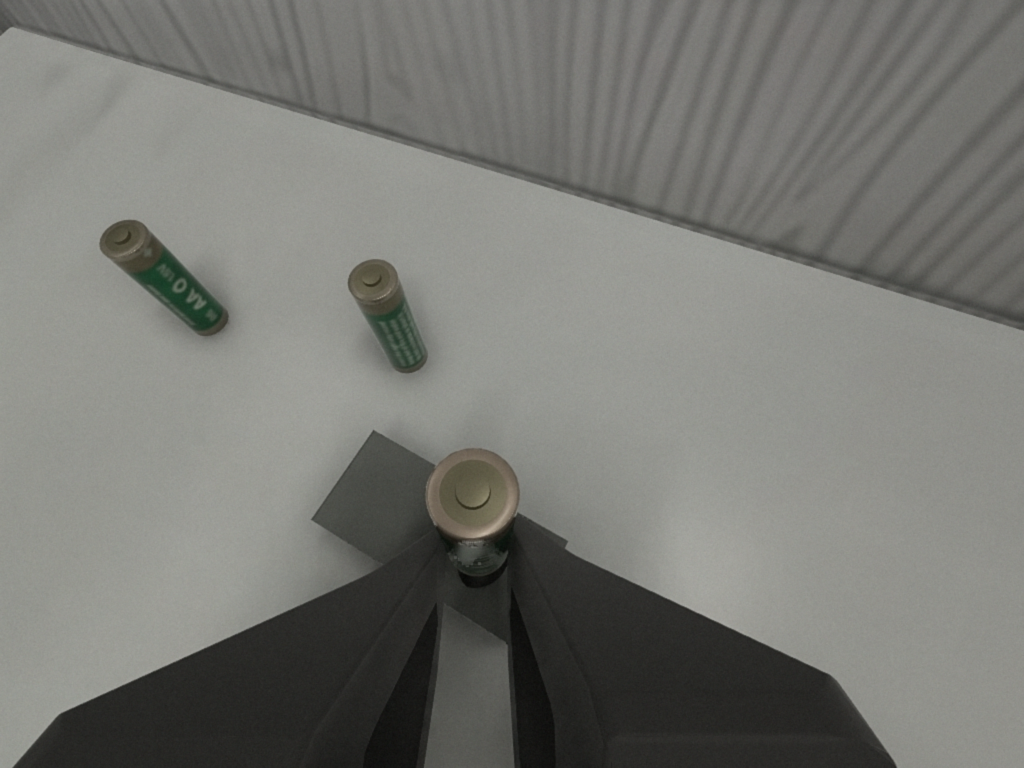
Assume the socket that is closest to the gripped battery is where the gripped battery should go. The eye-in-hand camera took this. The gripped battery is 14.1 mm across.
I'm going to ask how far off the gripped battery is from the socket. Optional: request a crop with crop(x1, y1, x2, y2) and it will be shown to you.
crop(430, 470, 560, 600)
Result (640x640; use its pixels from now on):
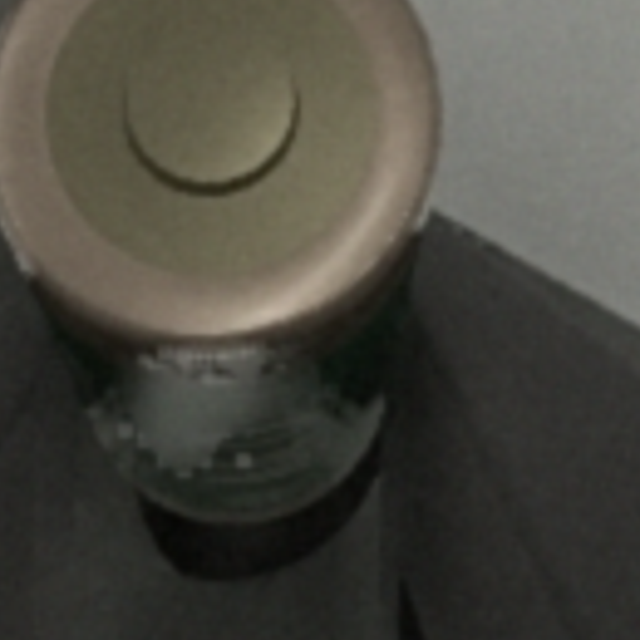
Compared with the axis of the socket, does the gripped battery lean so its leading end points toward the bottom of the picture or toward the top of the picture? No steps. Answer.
down
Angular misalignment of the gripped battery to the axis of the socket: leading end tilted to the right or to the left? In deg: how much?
4° left
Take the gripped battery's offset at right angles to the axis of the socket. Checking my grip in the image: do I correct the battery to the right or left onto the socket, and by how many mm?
Left, 1.8 mm
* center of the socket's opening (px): [225, 400]
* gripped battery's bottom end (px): [237, 366]
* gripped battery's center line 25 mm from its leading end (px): [226, 261]
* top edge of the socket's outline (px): [229, 228]
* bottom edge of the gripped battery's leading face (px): [233, 526]
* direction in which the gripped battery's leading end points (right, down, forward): [-0.04, 0.42, 0.91]
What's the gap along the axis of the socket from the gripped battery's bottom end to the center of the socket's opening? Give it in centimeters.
Unclear from nearly end-on: probably 0.00 to 1.50 cm. A side view would help.
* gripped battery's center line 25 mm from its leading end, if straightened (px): [175, 279]
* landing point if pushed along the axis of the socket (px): [259, 397]
